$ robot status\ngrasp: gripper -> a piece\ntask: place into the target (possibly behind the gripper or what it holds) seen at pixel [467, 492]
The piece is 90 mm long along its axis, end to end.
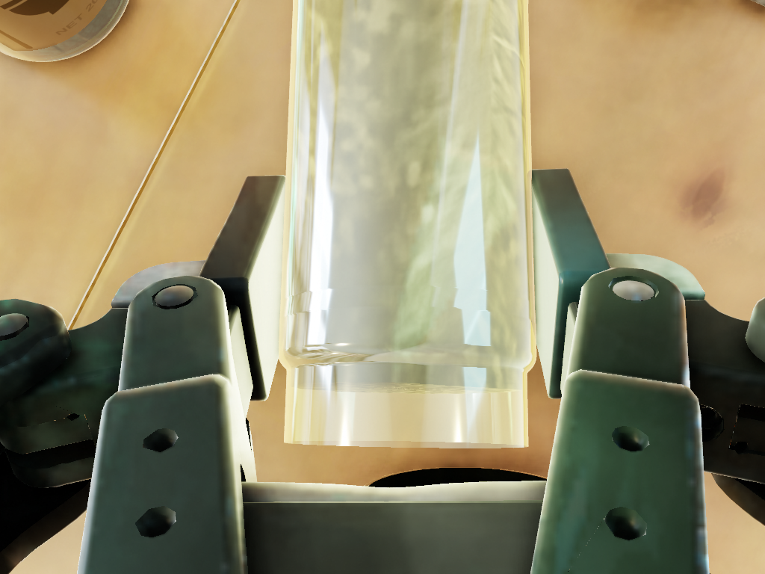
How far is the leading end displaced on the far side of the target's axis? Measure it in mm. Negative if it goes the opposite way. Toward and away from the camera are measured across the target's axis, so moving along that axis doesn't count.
-27.5
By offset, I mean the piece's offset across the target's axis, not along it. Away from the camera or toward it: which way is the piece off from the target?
toward
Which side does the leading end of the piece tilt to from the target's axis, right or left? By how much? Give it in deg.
Left, 1°
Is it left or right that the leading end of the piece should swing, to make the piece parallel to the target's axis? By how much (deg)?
Right, 1°
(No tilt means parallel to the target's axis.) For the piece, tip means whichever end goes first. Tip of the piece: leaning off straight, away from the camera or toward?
Toward
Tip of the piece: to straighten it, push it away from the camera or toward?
Away
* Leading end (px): [405, 443]
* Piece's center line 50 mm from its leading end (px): [408, 155]
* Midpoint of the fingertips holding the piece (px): [407, 217]
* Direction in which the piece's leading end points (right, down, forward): [-0.02, 0.98, -0.18]
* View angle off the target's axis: 75°
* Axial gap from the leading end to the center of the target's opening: 15.3 mm
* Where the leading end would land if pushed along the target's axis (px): [406, 537]
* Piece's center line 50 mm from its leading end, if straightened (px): [402, 140]
